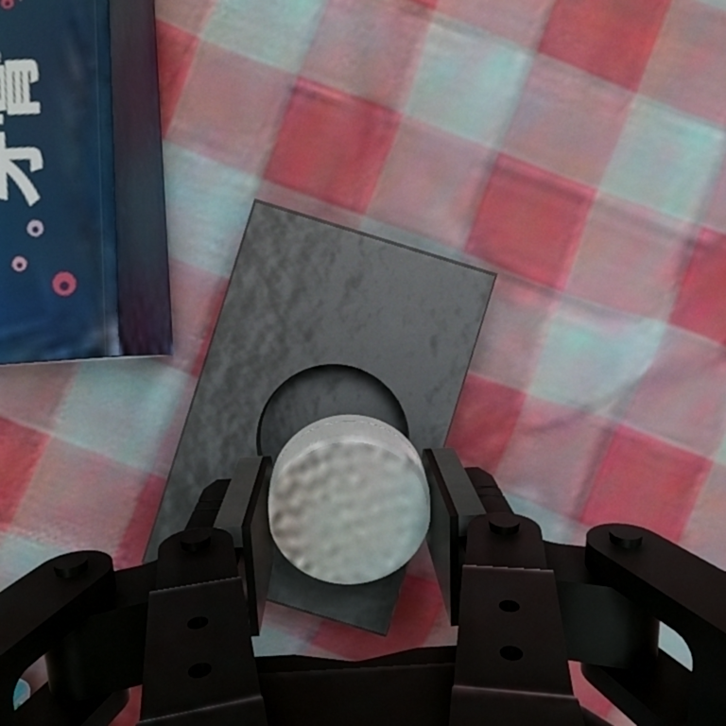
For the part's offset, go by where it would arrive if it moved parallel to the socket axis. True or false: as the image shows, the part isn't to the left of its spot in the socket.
True
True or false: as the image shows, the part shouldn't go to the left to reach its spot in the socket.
False
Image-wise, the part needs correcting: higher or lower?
Higher
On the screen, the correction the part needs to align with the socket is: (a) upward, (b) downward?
(a) upward
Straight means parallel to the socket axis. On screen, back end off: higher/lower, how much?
Lower, 16.1°
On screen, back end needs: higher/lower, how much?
Higher, 16.1°
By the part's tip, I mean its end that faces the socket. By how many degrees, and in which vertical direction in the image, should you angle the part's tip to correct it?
16.1° down
